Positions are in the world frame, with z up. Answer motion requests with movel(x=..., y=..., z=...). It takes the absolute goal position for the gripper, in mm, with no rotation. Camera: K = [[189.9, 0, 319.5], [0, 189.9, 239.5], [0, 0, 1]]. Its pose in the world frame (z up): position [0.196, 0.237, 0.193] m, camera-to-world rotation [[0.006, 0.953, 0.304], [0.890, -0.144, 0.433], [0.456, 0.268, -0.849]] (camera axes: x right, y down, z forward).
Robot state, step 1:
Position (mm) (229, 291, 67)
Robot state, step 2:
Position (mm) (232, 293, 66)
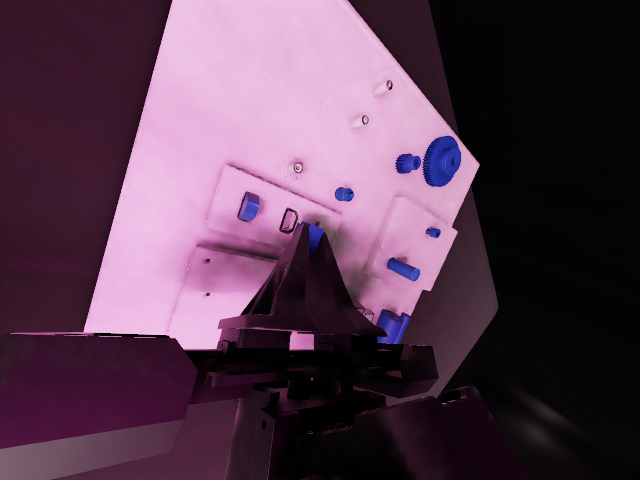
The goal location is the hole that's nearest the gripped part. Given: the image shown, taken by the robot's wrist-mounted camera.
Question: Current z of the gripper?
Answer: 66
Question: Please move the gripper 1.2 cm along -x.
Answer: movel(x=220, y=293, z=66)
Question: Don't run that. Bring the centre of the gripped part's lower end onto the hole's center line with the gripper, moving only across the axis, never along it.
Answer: movel(x=226, y=292, z=66)
